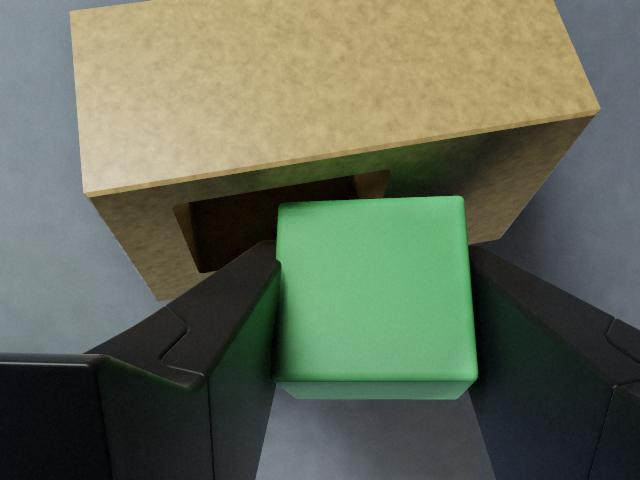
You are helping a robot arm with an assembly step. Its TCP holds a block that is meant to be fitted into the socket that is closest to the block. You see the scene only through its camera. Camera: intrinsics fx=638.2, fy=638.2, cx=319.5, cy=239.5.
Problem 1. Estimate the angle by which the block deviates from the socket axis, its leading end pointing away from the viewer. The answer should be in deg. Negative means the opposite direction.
-1

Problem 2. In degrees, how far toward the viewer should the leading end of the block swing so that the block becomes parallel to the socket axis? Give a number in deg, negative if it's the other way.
-1

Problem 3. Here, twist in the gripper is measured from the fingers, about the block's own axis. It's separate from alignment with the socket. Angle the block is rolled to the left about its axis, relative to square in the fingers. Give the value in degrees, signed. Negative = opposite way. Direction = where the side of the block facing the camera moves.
6

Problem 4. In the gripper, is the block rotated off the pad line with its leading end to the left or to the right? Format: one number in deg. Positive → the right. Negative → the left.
-1

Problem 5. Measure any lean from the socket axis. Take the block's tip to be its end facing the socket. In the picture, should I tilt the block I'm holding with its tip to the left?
Yes

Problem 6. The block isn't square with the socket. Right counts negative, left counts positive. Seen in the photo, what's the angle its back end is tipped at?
13°

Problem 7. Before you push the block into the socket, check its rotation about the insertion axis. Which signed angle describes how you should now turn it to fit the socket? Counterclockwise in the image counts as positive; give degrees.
-8°

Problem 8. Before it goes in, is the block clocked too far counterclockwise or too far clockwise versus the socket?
counterclockwise

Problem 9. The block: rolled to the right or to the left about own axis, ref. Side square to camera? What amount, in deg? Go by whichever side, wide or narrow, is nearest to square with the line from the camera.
1° left

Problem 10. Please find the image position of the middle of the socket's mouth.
(284, 227)

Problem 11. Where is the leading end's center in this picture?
(372, 220)

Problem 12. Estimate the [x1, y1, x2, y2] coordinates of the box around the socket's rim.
[170, 168, 391, 274]

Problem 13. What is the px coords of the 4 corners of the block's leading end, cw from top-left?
(280, 193), (463, 187), (448, 243), (301, 246)

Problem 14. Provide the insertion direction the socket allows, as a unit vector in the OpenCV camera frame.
[-0.20, -0.91, 0.37]

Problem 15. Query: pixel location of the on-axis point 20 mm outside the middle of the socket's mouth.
(307, 336)

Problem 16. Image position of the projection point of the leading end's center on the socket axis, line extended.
(287, 239)

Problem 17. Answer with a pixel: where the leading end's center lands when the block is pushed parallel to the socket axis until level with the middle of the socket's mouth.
(369, 208)
